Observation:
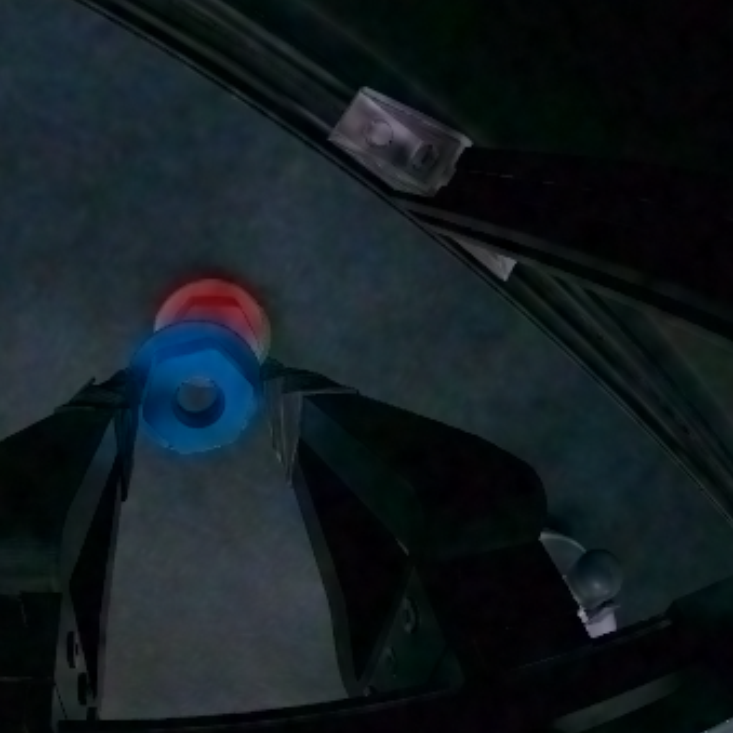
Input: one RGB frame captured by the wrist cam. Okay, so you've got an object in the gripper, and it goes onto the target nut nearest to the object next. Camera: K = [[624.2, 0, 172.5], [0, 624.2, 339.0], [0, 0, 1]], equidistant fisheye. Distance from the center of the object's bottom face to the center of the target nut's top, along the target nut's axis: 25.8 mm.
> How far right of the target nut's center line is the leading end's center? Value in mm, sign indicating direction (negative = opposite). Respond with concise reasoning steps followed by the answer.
Leading end at (193, 386), target nut at (214, 345)
Gap along the axis ≈ 25.8 mm
Pushed straight on, it lands at (186, 352)
Its miss has a component of 28.6 px left
Scale that way ≈ 3.47 px/mm
Offset = 28.6 / 3.47 = 8.2 mm
=> -8.2
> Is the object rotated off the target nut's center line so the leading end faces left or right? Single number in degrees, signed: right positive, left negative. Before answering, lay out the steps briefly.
Leading end at (193, 386)
10 mm back along its center line: (197, 399)
If it were straight, that would be at (197, 402)
The difference has a component of 1.0 px right
At about 4.27 px/mm, that's 1.0 / 4.27 = 0.2 mm
Its rear end leans asin(0.2 / 10) = 1° that way, so its leading end points left
=> -1
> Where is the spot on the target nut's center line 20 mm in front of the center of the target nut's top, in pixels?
(223, 370)
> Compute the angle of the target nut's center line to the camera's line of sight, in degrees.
20 deg
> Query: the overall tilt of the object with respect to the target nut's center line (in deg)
4 deg
